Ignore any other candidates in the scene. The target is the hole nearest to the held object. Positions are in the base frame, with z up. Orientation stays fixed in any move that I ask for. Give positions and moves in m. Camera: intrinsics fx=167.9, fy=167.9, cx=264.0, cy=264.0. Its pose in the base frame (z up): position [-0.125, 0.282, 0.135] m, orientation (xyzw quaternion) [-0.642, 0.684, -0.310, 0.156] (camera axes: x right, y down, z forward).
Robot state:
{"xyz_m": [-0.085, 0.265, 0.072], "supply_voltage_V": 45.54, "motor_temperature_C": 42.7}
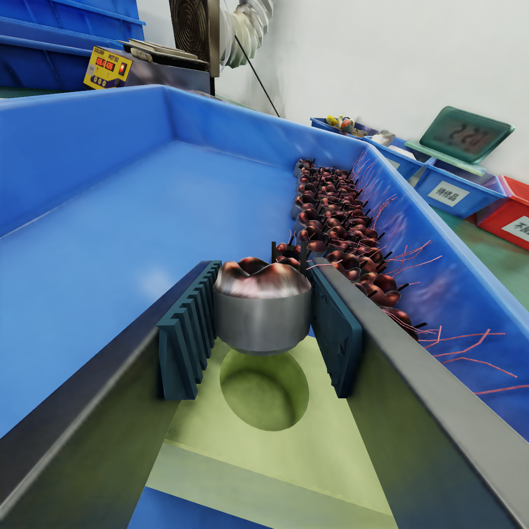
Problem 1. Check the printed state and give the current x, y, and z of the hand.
[-0.085, 0.265, 0.072]
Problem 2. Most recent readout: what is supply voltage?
45.54 V
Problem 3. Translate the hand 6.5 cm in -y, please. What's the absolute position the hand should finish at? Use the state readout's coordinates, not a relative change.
[-0.085, 0.200, 0.072]
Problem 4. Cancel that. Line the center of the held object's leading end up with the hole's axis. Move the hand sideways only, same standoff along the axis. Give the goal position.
[-0.088, 0.260, 0.073]
